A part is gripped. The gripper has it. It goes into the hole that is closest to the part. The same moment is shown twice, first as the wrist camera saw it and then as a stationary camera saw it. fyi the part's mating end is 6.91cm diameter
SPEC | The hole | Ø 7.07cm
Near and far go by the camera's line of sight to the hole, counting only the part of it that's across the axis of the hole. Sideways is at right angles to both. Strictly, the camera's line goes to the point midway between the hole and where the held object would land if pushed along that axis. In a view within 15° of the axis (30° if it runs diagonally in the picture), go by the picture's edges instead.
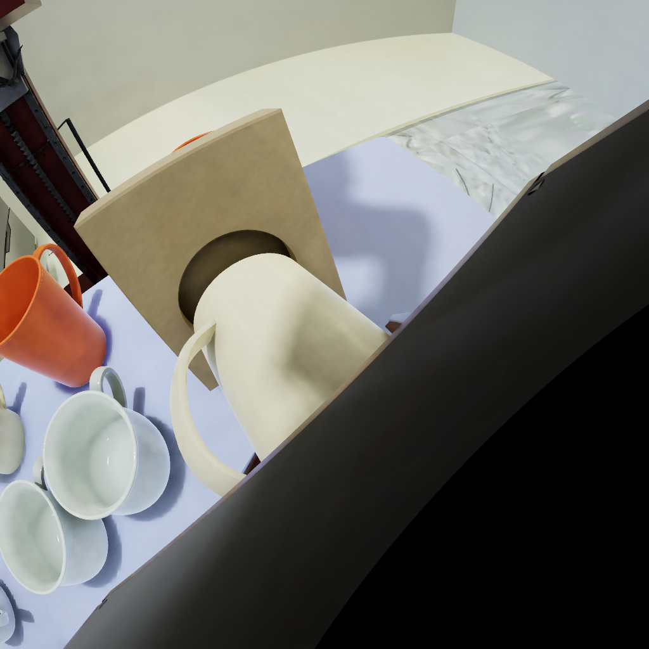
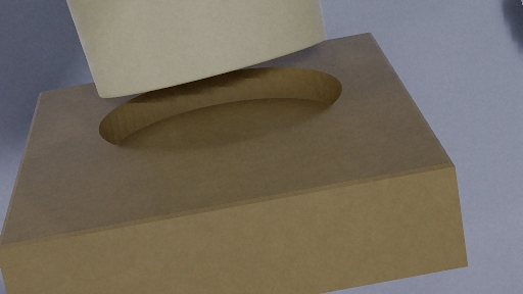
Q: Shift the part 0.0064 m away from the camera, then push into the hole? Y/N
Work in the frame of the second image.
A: No. That move goes the wrong way. Tilt the part's tail end 4.3° right and 11.4° toward the camera, pivoting on its leading end. Shift the part 0.0064 m toward the camera. Then slide it straight in.
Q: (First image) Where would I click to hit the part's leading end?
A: (252, 308)
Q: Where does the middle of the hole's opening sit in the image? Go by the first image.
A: (241, 291)
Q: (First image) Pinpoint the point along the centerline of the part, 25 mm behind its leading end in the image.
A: (276, 338)
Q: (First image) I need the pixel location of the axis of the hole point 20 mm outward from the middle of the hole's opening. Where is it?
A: (253, 309)
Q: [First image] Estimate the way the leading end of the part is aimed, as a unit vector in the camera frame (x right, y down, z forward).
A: [-0.60, -0.61, 0.52]
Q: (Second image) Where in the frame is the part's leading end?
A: (213, 67)
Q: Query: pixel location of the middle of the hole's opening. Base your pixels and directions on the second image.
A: (220, 106)
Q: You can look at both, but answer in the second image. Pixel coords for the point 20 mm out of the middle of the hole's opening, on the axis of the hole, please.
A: (207, 39)
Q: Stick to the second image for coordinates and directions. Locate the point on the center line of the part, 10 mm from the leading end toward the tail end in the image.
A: (204, 33)
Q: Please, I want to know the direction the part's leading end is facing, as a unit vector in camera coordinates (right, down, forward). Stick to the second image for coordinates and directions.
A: [0.25, 0.96, 0.13]
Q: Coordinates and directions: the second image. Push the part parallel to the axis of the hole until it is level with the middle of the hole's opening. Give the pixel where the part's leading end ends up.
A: (219, 99)
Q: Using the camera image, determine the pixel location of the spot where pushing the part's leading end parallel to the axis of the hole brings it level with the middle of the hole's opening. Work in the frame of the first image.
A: (246, 299)
